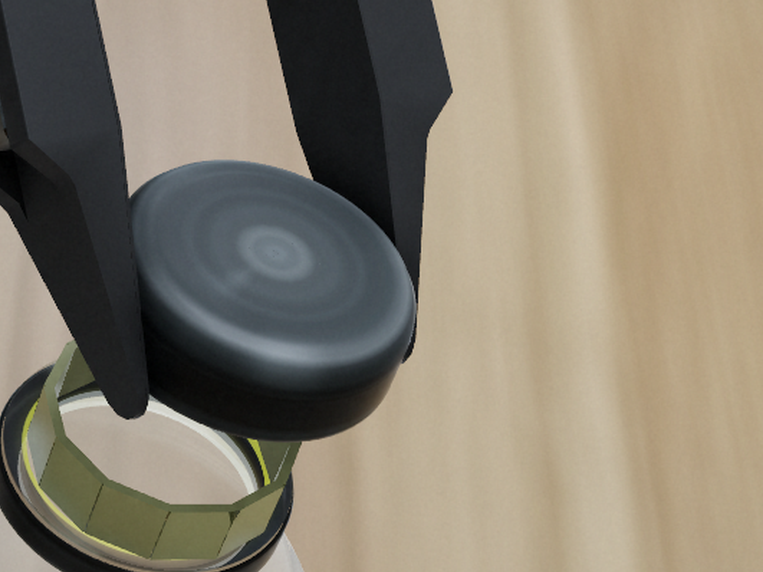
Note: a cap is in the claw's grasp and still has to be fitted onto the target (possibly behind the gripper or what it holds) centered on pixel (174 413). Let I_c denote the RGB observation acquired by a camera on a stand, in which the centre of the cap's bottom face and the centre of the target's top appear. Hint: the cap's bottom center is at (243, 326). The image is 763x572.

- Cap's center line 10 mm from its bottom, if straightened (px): (266, 272)
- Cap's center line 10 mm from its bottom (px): (267, 272)
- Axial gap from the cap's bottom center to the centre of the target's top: 17.7 mm
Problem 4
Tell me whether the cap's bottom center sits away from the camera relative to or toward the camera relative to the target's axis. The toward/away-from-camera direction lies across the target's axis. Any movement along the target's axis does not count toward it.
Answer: Away
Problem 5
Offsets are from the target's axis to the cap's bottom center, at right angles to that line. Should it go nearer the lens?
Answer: Yes
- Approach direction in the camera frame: [-0.36, 0.72, 0.59]
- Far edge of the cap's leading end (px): (280, 235)
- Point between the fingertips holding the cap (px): (271, 390)
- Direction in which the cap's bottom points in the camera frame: [-0.38, 0.72, 0.59]
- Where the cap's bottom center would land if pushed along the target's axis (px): (205, 419)
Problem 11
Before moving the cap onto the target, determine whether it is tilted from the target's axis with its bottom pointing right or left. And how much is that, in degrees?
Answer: Left, 1 deg
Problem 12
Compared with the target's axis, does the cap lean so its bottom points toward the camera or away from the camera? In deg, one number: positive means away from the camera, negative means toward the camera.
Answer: 0
